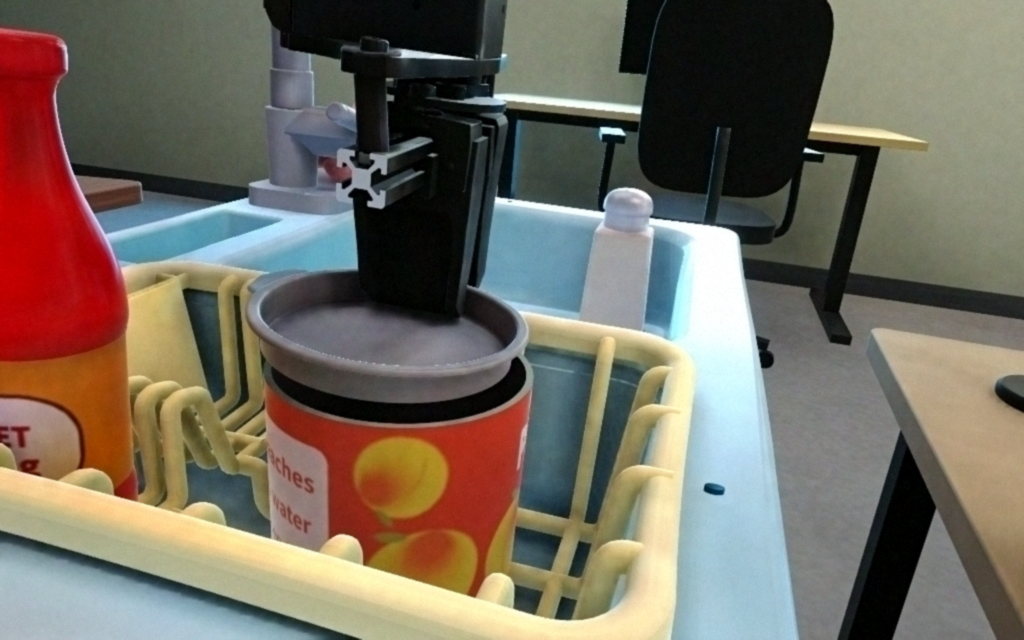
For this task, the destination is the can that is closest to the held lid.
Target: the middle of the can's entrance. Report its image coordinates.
(402,365)

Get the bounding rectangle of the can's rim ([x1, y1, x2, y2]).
[271, 321, 525, 424]

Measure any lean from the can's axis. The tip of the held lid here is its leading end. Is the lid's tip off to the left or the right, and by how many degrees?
The left, 3.5°

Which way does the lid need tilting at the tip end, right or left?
Right

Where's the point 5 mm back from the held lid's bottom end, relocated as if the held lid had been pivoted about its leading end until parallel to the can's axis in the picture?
(390,325)

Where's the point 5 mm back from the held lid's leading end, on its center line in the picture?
(391,325)

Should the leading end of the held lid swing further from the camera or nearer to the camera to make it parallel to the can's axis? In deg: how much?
Nearer, 1.2 deg

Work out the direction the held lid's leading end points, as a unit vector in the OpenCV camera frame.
[-0.15, 0.93, 0.34]

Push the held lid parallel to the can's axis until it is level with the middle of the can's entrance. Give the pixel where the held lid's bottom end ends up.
(389,361)

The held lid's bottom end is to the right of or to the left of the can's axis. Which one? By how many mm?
Left, 3.1 mm

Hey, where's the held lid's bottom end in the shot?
(389,345)
